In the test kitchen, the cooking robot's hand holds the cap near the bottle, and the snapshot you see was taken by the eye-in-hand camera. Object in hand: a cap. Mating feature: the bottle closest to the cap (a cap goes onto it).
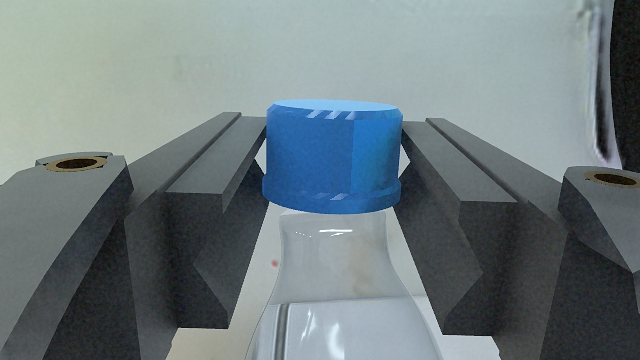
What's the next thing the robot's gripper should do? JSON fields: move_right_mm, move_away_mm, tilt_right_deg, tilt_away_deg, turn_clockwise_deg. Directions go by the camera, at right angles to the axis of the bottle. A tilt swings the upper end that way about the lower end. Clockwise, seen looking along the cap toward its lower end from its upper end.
{"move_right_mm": -0.2, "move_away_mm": -0.5, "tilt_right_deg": -6, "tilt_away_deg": 1, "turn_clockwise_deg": 0}
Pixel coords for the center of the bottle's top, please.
[332, 214]
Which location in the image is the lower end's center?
[331, 192]
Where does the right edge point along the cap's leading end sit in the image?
[399, 194]
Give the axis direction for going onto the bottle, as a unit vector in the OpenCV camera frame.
[0.08, 0.97, 0.24]
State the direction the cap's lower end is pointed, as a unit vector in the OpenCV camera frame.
[-0.03, 0.97, 0.26]
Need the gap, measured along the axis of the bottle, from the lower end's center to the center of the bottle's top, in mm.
5.5
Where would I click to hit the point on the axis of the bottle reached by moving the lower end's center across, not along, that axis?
[330, 192]
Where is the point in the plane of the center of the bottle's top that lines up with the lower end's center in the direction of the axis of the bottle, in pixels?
[332, 214]
